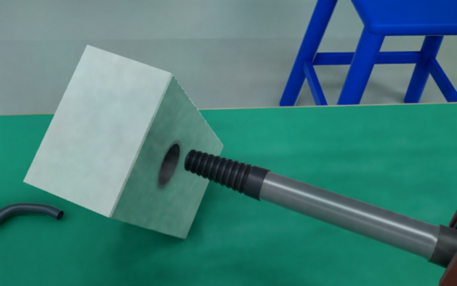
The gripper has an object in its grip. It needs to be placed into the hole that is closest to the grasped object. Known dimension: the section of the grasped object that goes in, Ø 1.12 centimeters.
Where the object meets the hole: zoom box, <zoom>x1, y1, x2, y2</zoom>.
<zoom>140, 80, 310, 250</zoom>
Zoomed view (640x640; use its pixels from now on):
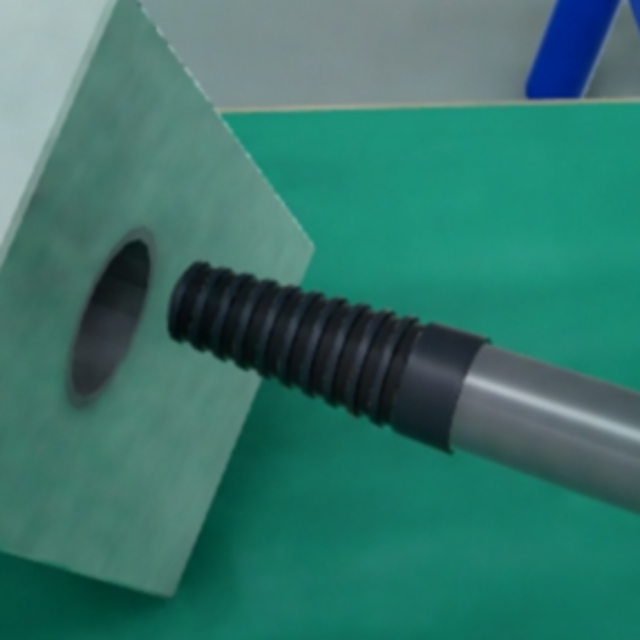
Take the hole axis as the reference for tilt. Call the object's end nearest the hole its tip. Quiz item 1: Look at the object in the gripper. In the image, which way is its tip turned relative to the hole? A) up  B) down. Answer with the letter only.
B
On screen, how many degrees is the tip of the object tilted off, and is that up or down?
2°, down
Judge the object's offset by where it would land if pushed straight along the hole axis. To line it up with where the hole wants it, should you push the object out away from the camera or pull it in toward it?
Push out
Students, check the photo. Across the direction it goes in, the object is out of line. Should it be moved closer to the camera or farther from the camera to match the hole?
Farther
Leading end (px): (179, 298)
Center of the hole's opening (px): (111, 317)
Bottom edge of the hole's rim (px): (81, 396)
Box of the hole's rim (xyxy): [72, 240, 149, 395]
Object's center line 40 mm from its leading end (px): (558, 426)
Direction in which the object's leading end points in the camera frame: [-0.92, -0.30, 0.26]
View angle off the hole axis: 71°
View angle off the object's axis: 71°
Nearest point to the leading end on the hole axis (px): (178, 343)
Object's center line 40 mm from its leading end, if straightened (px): (555, 439)
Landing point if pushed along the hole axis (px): (111, 272)
